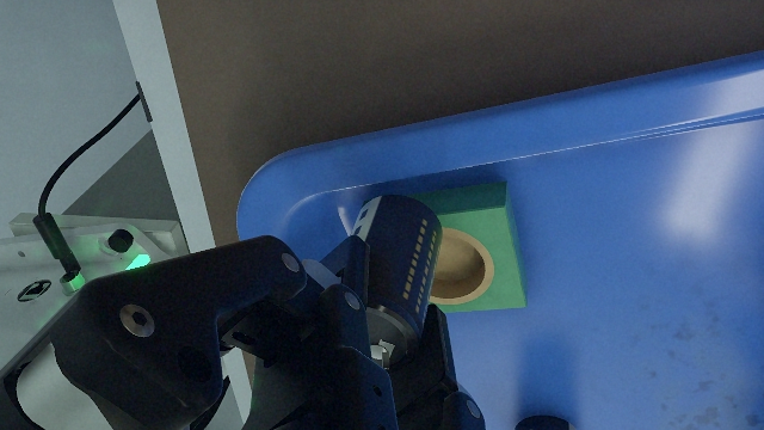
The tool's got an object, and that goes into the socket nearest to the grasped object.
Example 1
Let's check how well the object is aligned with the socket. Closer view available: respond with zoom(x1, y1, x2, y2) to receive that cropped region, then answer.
zoom(220, 80, 550, 410)
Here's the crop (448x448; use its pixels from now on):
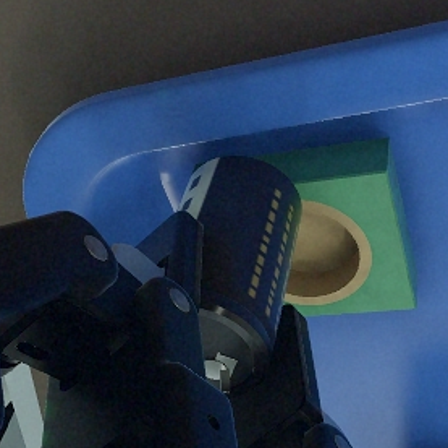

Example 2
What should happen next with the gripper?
Move the object 18 mm to the right and 19 mm further from the camera. Then guide it straight in.
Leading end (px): x=244, y=202
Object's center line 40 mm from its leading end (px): x=209, y=314
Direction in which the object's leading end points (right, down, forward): [0.21, -0.59, 0.78]
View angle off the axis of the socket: 41°
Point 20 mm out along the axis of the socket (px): x=293, y=305
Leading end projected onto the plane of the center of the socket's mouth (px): x=248, y=185
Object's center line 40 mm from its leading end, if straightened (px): x=212, y=311
